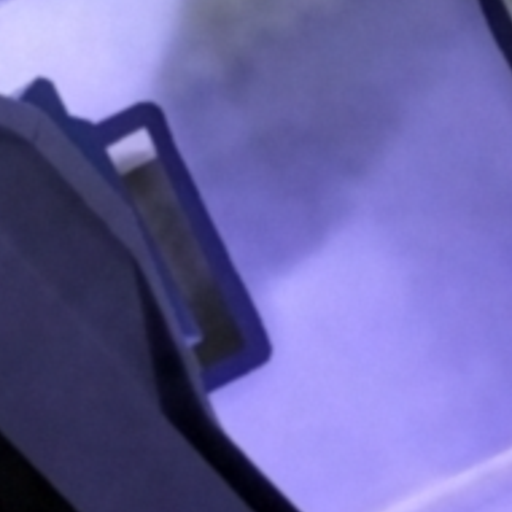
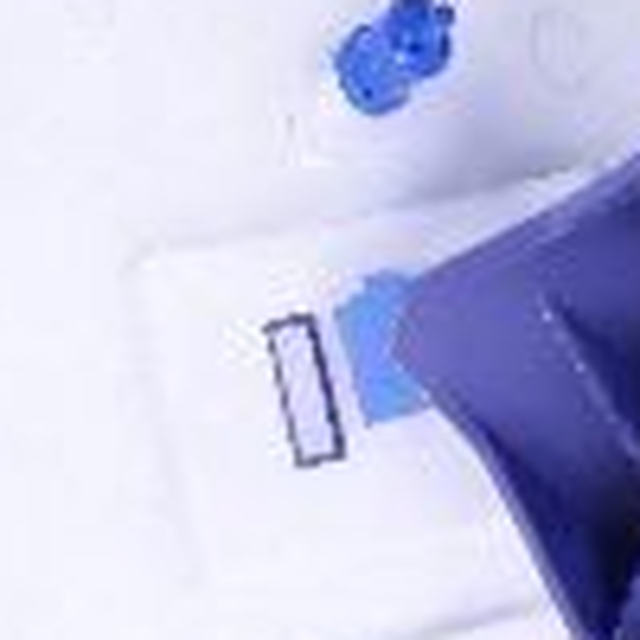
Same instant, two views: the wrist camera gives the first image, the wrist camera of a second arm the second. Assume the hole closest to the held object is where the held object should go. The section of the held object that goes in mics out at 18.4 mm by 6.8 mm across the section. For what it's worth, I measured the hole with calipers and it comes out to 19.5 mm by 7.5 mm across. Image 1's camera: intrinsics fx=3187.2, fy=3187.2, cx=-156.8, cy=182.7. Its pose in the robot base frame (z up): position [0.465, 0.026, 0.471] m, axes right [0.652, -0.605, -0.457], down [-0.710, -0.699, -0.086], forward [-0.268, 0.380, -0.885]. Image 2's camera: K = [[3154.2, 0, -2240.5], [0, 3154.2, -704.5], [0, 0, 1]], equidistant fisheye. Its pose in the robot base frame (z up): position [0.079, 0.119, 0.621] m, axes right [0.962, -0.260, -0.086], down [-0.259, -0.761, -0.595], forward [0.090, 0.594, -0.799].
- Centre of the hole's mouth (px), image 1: [154, 256]
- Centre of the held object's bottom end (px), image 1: [109, 250]
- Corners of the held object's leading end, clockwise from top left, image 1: [17, 165], [91, 119], [204, 338], [128, 383]
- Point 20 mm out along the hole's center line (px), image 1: [50, 237]
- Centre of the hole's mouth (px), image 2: [305, 390]
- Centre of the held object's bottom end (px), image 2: [364, 365]
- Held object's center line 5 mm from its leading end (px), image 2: [384, 352]
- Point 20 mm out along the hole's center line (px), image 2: [384, 341]
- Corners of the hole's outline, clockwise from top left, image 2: [272, 330], [309, 323], [338, 449], [301, 457]
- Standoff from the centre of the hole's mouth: 13.0 mm
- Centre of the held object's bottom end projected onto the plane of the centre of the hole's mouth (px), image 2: [313, 396]
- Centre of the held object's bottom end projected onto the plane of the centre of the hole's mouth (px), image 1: [174, 261]

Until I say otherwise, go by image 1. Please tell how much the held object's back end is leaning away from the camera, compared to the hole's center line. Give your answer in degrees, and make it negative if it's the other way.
-1

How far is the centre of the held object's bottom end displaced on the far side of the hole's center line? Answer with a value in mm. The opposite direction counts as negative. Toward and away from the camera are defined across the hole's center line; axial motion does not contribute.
-1.7

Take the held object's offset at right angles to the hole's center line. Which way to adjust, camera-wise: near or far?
Far.

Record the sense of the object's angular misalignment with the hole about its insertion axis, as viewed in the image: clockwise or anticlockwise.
anticlockwise

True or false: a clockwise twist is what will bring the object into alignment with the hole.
True

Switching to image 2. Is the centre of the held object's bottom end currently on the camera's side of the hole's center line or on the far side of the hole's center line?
Far side

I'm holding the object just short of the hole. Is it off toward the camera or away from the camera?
It's off away from the camera.

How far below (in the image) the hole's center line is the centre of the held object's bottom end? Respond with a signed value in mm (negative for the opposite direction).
1.4
